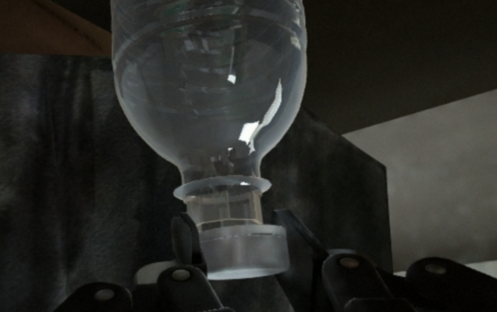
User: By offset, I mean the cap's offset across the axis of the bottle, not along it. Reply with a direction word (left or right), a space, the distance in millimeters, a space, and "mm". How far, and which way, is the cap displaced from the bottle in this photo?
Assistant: right 3.4 mm
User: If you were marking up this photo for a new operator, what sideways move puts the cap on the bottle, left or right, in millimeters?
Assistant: Left, 3.4 mm
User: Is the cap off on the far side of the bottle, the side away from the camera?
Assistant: No
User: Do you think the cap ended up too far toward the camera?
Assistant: Yes
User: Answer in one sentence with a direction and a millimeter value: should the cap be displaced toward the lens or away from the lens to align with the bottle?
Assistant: It should be displaced 2.8 mm away from the lens.
